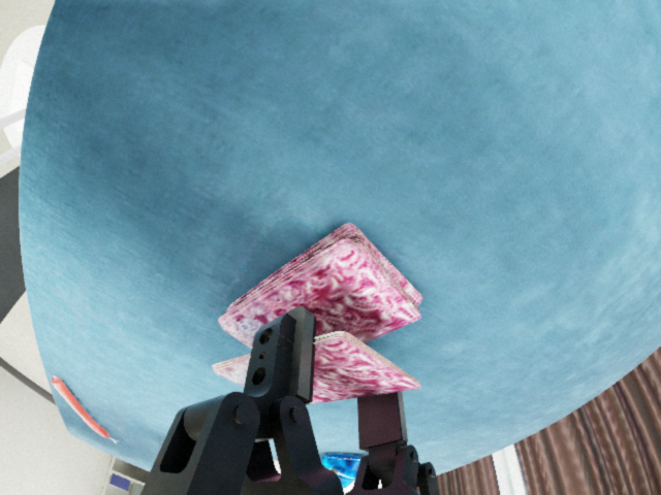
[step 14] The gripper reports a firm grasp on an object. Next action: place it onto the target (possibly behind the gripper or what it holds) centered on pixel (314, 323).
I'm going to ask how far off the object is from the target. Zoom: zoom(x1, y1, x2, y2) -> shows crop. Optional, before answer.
zoom(160, 165, 490, 495)
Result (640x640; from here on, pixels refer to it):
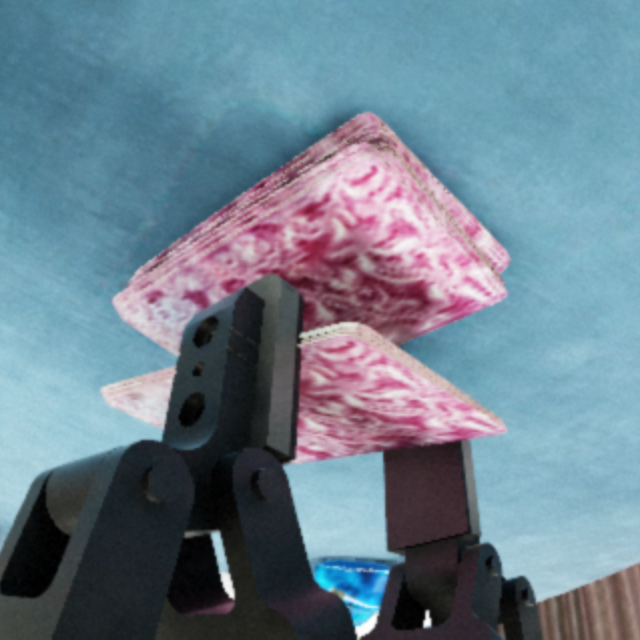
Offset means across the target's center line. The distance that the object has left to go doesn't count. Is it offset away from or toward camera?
Away
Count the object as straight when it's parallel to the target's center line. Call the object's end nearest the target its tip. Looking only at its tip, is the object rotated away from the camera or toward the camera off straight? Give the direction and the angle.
Toward the camera, 11°
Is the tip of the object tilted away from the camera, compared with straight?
No
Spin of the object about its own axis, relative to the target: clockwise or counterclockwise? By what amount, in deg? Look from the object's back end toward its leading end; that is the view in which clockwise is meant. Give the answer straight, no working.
1° counterclockwise
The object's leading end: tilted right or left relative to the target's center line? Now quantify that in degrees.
6° right
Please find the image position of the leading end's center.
(294, 408)
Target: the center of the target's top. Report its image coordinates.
(299, 307)
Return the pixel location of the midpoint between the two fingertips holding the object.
(349, 375)
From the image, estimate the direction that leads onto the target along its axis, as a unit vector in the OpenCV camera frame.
[0.02, -0.58, 0.82]
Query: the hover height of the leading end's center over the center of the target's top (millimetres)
25
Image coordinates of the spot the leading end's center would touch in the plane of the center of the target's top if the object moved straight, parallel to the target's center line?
(299, 328)
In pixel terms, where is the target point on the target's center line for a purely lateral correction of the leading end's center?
(294, 389)
